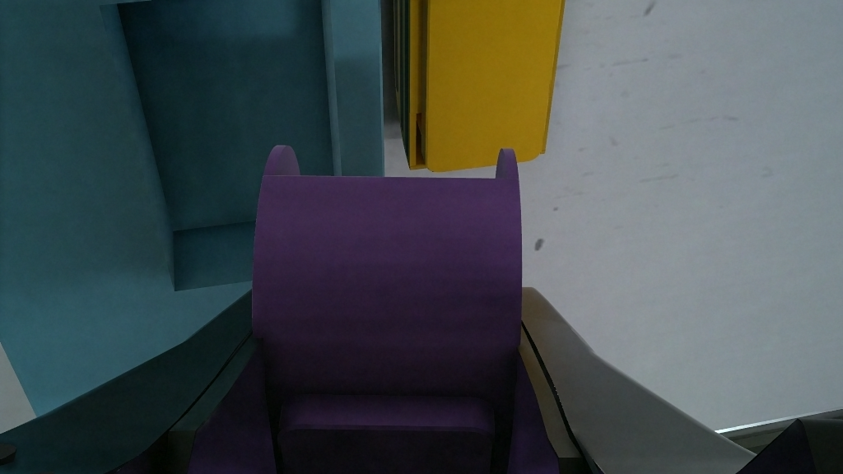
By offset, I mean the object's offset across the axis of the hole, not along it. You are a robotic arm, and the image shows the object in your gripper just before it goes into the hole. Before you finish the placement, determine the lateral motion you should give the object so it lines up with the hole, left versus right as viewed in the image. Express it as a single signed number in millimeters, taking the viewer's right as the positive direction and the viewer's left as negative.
-23.6 mm
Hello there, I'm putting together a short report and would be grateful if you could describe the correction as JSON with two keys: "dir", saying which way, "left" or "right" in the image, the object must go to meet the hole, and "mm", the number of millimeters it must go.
{"dir": "left", "mm": 23.6}
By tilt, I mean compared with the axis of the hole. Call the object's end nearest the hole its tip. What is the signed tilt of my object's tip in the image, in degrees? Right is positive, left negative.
12°
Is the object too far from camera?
No
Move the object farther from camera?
Yes
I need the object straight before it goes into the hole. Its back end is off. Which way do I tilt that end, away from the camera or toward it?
Away from the camera.
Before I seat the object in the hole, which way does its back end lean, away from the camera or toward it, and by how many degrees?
Toward the camera, by 2 degrees.
